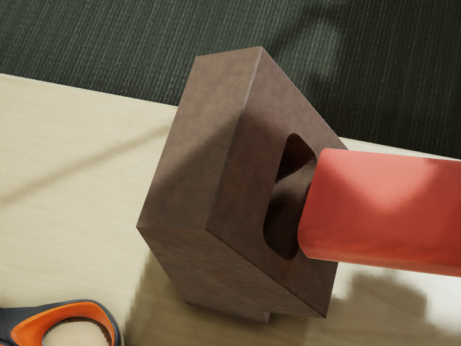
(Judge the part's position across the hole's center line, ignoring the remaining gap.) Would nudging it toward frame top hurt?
No
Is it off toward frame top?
No
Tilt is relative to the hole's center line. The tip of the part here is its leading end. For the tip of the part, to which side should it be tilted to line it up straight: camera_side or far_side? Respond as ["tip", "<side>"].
["tip", "far_side"]
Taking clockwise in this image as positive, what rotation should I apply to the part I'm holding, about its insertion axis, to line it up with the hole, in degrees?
-4°
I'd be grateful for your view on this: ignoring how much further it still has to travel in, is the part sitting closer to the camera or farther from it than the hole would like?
farther
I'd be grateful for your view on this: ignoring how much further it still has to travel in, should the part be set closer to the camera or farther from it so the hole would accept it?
closer
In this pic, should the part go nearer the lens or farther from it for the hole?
Nearer
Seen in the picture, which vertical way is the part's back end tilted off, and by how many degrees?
Down, 6°
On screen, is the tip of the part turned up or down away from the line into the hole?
up
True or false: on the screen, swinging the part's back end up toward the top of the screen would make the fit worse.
False
